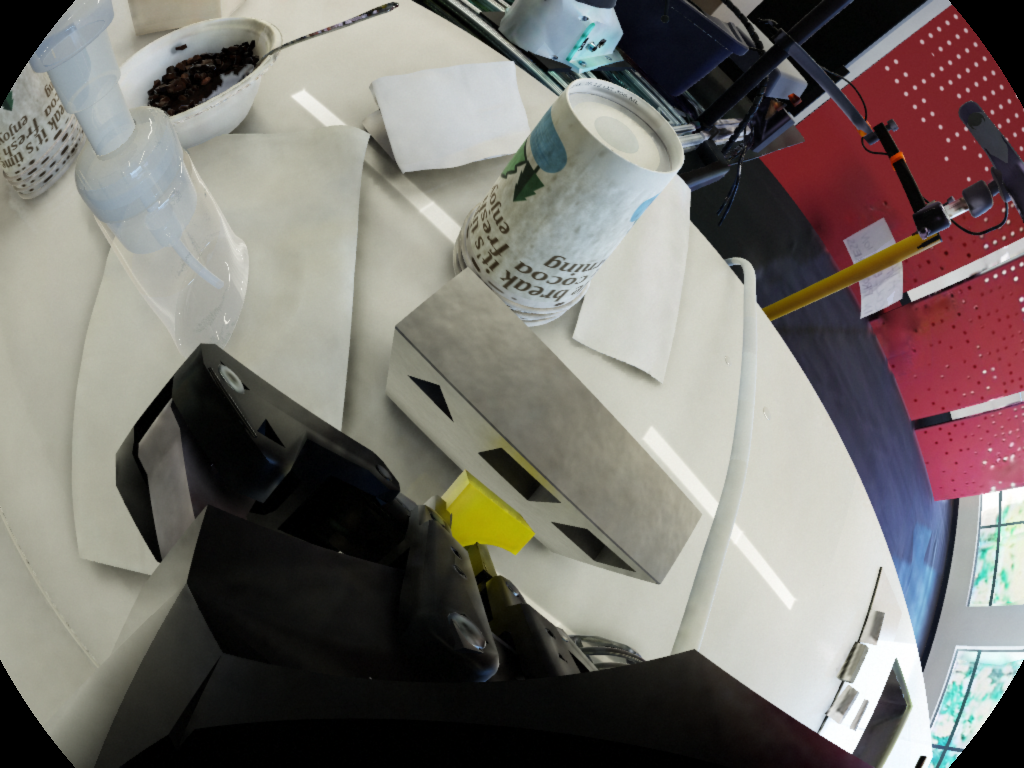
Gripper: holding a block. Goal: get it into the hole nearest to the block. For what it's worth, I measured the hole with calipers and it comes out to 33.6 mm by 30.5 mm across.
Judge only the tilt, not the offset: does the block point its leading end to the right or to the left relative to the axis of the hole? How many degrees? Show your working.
Leading end at (498, 498)
20 mm back along its center line: (463, 537)
If it were straight, that would be at (462, 538)
The difference has a component of 0.0 px to the right
At about 2.71 px/mm, that's 0.0 / 2.71 = 0.0 mm
Its tail end leans asin(0.0 / 20) = 0° that way
Final answer: 0°
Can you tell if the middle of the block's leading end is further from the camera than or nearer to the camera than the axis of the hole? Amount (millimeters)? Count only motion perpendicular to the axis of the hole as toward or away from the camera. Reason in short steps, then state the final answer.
Leading end at (498, 498), hole at (516, 476)
Gap along the axis ≈ 11.4 mm
Pushed straight in, it lands at (517, 476)
Its miss has a component of 1.3 px nearer to the camera
Scale that way ≈ 0.63 px/mm
Offset = 1.3 / 0.63 = 2.1 mm
Final answer: 2.1 mm nearer
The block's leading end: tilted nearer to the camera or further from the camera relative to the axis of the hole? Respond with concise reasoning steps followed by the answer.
If it were straight, the block would be seen about 80° from end-on
It's seen about 96° from end-on
Its tail end leans 96 - 80 = 16° further from the camera, so its leading end points nearer to the camera
Final answer: nearer
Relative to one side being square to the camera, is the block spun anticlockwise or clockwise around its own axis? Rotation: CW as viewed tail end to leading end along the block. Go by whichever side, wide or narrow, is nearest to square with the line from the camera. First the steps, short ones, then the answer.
Across its leading end, its midline runs from (467, 473) to (527, 521)
Square to the camera, that would run from (468, 472) to (528, 523)
So it's rolled about 13° clockwise
Final answer: clockwise
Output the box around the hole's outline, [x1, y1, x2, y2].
[477, 445, 562, 503]
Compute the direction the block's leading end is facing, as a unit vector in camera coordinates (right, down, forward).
[0.65, -0.75, 0.14]
